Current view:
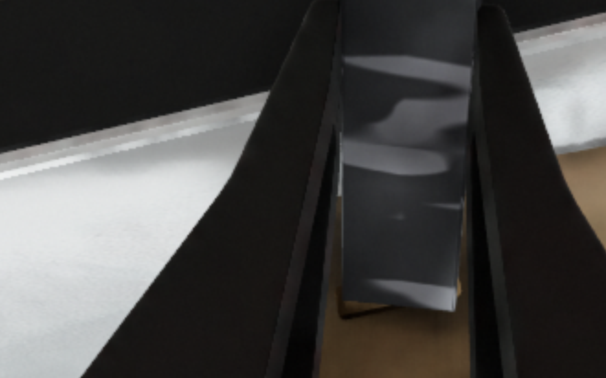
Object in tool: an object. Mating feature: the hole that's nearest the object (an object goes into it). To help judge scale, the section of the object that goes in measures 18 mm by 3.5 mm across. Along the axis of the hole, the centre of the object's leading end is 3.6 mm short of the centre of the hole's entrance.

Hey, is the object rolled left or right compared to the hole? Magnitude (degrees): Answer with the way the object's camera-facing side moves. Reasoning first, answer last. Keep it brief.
Across its leading end, its midline runs from (343, 293) to (455, 305)
Matched to the hole, that would run from (343, 309) to (454, 290)
So it's rolled about 20° left
So: Left, 20°
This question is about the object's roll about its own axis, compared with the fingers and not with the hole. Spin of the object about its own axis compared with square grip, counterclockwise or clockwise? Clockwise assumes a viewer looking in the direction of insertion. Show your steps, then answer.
Across its leading end, its midline runs from (343, 293) to (455, 305)
Square in the fingers, that would run from (342, 298) to (456, 301)
So it's rolled about 6° clockwise
So: Clockwise
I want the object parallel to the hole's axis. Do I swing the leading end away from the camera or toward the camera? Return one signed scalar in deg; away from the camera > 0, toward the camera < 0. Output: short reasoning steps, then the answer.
Leading end at (399, 299)
50 mm back along its center line: (409, 45)
If it were straight, that would be at (408, 173)
The difference has a component of 143.6 px away from the camera
At about 7.22 px/mm, that's 143.6 / 7.22 = 19.9 mm
Its tail end leans asin(19.9 / 50) = 23° that way, so its leading end points toward the camera
So: 23
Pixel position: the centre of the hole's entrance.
(398, 291)
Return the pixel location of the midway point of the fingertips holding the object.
(408, 27)
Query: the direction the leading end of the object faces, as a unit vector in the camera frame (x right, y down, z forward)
[-0.09, 0.77, 0.63]
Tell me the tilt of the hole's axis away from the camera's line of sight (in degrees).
17°
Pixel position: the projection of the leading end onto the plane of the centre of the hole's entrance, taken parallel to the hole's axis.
(399, 306)
